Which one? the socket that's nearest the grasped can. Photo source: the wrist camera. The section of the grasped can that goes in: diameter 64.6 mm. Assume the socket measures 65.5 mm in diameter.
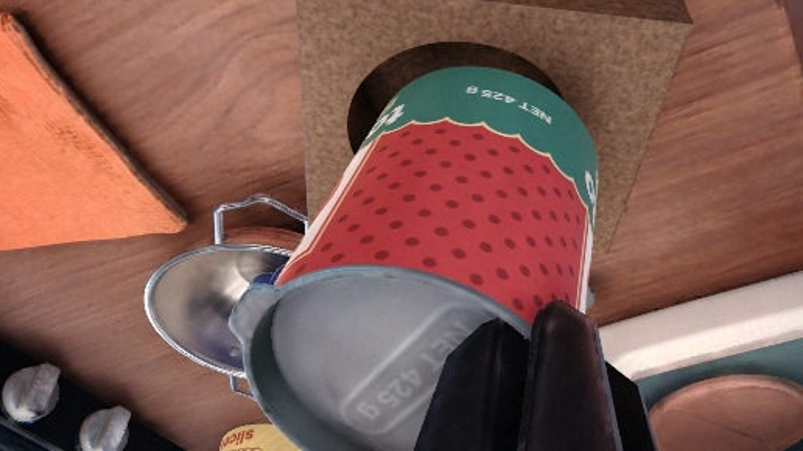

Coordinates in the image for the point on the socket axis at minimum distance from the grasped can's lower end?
(457, 164)
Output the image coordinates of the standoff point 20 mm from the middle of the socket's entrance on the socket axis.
(457, 182)
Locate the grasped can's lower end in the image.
(483, 168)
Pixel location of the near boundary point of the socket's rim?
(459, 40)
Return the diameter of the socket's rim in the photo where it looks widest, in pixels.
223 px
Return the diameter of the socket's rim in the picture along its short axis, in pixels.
170 px
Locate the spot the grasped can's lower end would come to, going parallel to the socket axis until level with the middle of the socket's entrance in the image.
(483, 139)
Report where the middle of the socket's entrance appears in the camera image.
(459, 135)
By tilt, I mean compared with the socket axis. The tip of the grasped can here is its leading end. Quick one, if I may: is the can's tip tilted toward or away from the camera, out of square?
Away
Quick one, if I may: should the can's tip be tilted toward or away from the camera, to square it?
Toward
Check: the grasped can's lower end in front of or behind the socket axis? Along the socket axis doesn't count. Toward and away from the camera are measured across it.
behind
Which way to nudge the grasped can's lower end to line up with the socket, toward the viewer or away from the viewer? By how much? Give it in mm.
toward, 1.1 mm
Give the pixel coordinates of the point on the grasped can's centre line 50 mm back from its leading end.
(442, 287)
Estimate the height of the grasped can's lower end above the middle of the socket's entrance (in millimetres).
12.8 mm
